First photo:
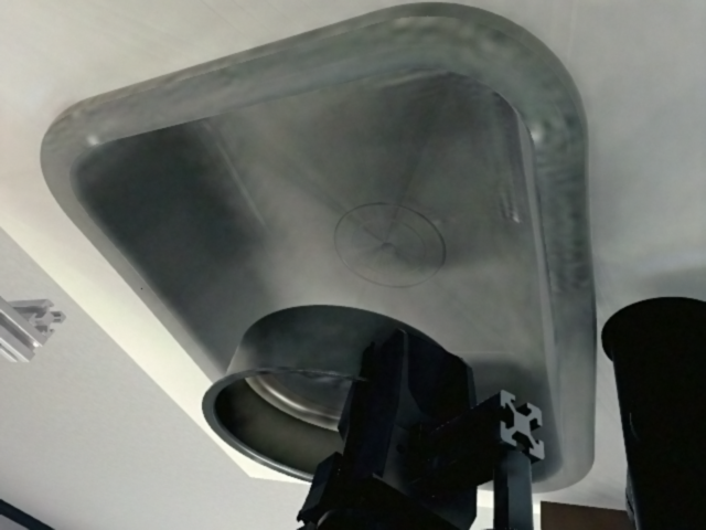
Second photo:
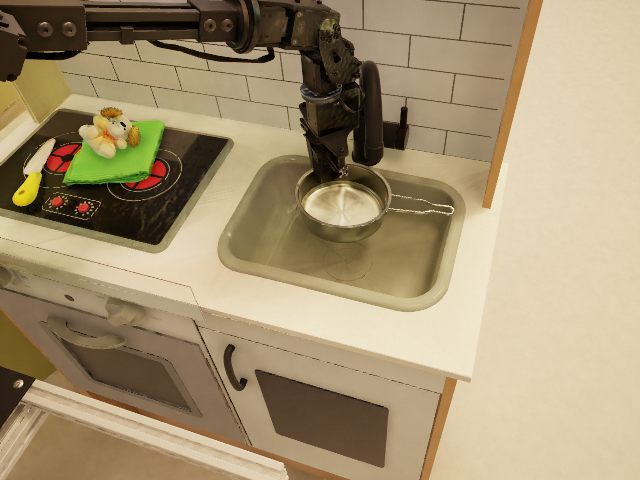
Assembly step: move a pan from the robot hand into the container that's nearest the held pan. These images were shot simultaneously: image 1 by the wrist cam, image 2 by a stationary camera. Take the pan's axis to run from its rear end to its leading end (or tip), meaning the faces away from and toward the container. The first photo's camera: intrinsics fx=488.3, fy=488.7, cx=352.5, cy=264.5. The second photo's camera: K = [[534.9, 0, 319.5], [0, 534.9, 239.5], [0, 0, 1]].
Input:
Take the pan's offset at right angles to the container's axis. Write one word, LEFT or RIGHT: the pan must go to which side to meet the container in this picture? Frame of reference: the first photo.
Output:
LEFT

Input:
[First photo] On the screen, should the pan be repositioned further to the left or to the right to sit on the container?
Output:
It should be repositioned further to the left.

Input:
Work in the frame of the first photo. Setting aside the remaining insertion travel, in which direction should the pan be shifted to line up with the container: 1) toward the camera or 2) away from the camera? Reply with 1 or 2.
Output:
2

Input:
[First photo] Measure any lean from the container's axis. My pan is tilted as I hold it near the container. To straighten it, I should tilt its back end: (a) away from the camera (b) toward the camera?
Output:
b

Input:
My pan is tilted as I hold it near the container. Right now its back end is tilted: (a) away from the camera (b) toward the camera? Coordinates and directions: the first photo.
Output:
a

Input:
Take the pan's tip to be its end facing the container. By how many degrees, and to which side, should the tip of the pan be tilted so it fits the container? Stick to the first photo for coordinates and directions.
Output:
4° to the right
